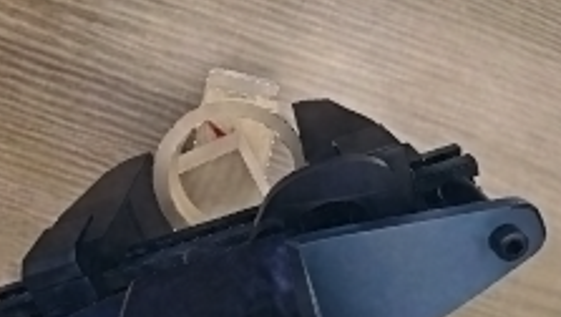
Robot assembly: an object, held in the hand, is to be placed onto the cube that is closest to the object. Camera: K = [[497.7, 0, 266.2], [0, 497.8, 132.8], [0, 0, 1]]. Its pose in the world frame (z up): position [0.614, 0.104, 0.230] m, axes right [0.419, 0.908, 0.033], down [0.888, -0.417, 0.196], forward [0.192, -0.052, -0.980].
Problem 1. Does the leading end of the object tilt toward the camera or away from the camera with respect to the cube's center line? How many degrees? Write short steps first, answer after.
If it were straight, the object would be seen about 15° from end-on
It's seen about 11° from end-on
Its rear end leans 15 - 11 = 4° toward the camera, so its leading end points away from the camera
Final answer: Away, 4 deg

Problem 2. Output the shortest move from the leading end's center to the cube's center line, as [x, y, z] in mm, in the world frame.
[11.0, -11.9, 0.0]

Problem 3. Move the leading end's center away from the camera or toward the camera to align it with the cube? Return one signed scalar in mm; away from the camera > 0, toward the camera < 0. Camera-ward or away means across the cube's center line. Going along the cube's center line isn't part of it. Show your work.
Leading end at (235, 168), cube at (217, 203)
Gap along the axis ≈ 12.2 mm
Pushed straight on, it lands at (236, 158)
Its miss has a component of 47.5 px toward the camera
Scale that way ≈ 3.01 px/mm
Offset = 47.5 / 3.01 = 15.8 mm
Final answer: 15.8

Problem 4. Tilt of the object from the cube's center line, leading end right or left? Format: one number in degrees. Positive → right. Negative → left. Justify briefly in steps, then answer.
Leading end at (235, 168)
10 mm back along its center line: (233, 175)
If it were straight, that would be at (234, 178)
The difference has a component of 1.5 px left
At about 3.66 px/mm, that's 1.5 / 3.66 = 0.4 mm
Its rear end leans asin(0.4 / 10) = 2° that way, so its leading end points right
Final answer: 2

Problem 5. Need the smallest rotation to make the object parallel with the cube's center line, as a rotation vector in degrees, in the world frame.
[1, 5, 0]

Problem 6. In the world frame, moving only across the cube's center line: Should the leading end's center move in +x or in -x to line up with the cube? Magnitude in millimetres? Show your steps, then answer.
Move right ≈ -3.7 mm, along [0.56, 0.83, 0.00]
Move away from the camera ≈ 15.8 mm, along [0.83, -0.56, 0.00]
x: -3.7 × 0.56 + 15.8 × 0.83 = 11.0 mm
Final answer: +x, 11.0 mm
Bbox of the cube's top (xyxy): [155, 144, 277, 259]
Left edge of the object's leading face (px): (164, 157)
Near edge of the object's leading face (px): (246, 97)
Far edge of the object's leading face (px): (224, 237)
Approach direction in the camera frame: [-0.03, -0.20, 0.98]
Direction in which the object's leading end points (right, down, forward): [-0.01, -0.10, 0.99]
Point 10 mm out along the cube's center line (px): (215, 214)
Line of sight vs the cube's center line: 20 deg
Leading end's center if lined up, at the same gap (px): (214, 217)
